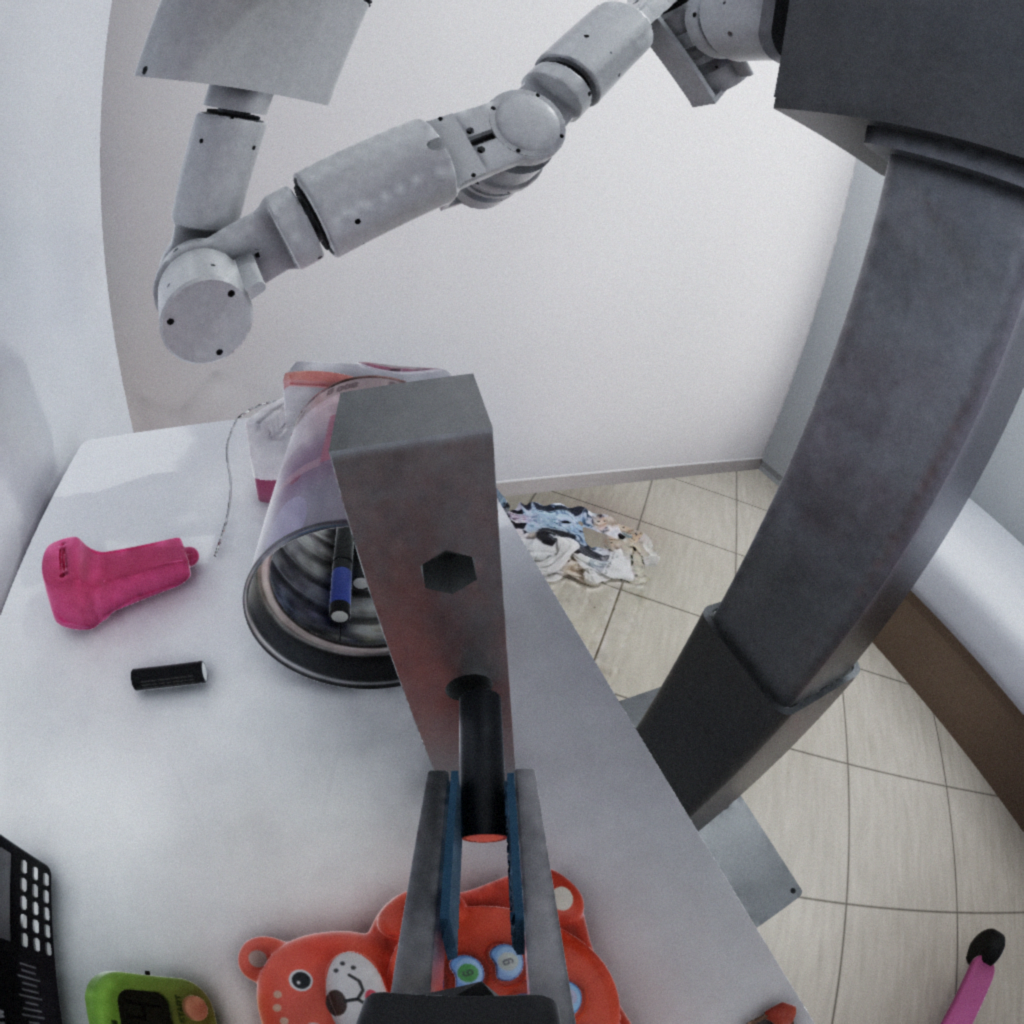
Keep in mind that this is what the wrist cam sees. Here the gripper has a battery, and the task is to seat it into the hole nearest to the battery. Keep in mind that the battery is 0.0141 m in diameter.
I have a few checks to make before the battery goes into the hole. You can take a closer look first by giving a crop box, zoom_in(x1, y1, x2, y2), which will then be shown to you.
zoom_in(380, 630, 630, 880)
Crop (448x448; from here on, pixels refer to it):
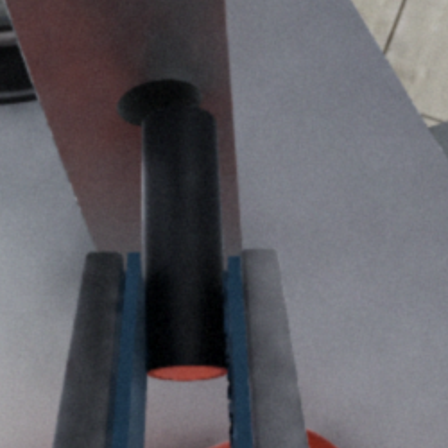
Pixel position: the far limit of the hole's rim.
(164, 126)
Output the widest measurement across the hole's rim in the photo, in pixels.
86 px
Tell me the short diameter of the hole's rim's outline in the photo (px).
46 px
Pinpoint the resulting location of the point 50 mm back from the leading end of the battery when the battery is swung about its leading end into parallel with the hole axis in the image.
(230, 361)
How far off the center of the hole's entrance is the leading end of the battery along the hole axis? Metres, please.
0.0029 m
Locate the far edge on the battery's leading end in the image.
(182, 130)
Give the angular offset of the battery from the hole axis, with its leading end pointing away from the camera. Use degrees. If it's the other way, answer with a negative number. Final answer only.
-4
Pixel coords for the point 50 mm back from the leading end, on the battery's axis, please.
(187, 371)
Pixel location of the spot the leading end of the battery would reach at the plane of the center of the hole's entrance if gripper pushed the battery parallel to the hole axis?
(176, 103)
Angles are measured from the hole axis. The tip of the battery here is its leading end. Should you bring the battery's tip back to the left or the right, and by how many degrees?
The left, 8°
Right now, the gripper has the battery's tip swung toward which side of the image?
Right
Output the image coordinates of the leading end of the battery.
(179, 115)
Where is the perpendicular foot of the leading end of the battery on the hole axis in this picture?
(161, 116)
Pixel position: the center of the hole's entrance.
(159, 104)
